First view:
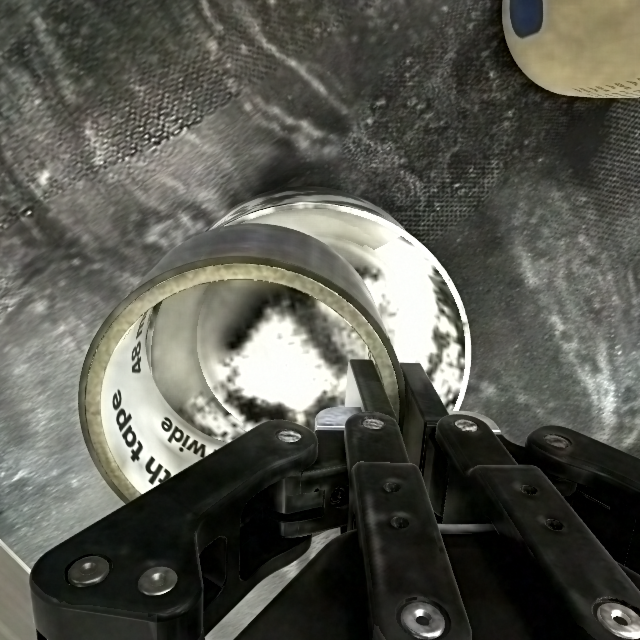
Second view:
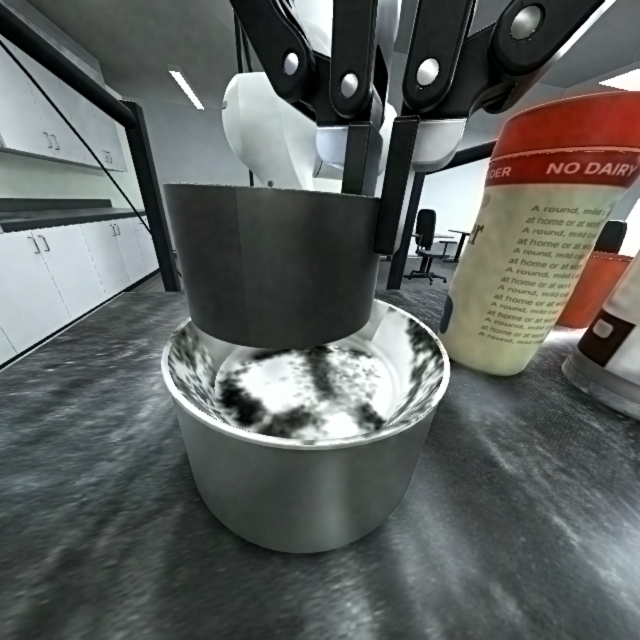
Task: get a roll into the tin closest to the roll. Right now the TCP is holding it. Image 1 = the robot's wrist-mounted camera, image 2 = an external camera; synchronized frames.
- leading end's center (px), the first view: (256, 349)
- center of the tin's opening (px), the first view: (309, 367)
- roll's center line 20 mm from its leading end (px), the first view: (252, 373)
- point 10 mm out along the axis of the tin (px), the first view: (310, 378)
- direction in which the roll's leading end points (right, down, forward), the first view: [-0.04, -0.32, 0.95]
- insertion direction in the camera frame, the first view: [-0.05, -0.31, 0.95]
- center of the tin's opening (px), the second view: (310, 328)
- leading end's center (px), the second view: (285, 301)
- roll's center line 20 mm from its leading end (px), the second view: (284, 262)
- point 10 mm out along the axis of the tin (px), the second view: (311, 309)
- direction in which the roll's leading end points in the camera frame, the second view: [-0.05, 0.89, 0.45]
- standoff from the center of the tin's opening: 6.4 mm
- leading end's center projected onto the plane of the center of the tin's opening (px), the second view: (285, 313)
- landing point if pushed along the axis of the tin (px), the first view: (257, 343)
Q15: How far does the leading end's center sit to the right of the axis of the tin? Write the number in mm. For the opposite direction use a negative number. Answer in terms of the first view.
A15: -19.0
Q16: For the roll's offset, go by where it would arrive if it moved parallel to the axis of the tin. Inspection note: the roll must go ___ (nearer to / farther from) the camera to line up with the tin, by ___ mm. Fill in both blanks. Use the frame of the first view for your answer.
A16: Farther from, 8.7 mm
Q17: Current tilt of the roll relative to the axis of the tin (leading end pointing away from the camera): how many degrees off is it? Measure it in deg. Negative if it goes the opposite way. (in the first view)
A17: 0
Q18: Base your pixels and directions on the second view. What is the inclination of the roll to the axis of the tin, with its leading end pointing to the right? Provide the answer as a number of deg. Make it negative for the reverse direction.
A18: 1
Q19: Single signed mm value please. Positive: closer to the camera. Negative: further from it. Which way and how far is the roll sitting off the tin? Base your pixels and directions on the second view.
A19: -16.7
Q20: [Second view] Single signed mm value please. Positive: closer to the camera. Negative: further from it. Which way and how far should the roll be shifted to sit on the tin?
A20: 16.7
